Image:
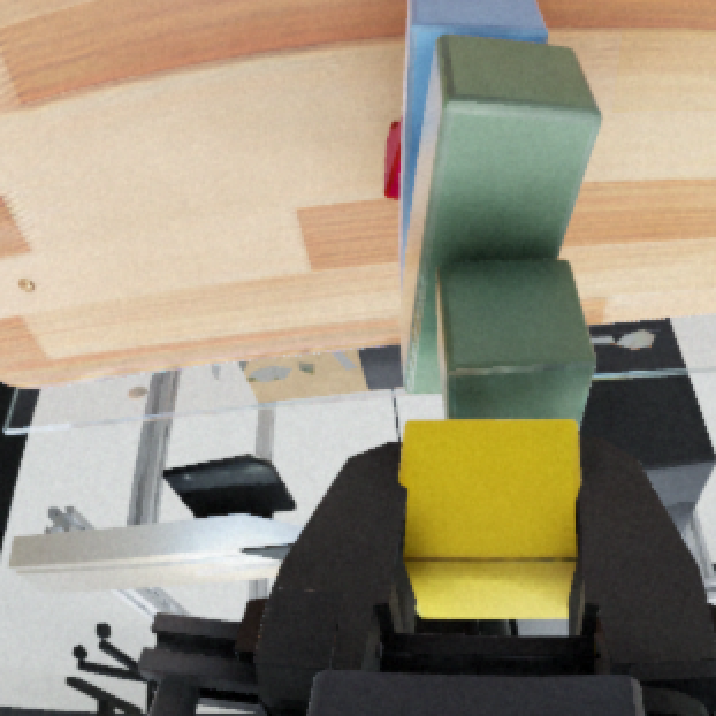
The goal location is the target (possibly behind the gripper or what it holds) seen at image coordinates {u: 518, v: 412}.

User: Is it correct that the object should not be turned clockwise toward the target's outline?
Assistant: No
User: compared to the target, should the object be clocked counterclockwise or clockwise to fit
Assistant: clockwise
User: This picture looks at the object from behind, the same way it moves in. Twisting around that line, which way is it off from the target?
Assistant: Counterclockwise.
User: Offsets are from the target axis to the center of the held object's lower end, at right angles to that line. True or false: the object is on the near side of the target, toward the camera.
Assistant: True
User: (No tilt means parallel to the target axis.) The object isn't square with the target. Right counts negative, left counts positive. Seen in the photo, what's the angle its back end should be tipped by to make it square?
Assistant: -8°
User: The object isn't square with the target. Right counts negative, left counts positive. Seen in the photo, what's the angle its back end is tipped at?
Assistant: 8°
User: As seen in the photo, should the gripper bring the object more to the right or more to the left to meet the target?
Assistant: It should bring it more to the right.
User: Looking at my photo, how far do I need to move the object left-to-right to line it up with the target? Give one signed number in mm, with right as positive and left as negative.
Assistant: +6 mm
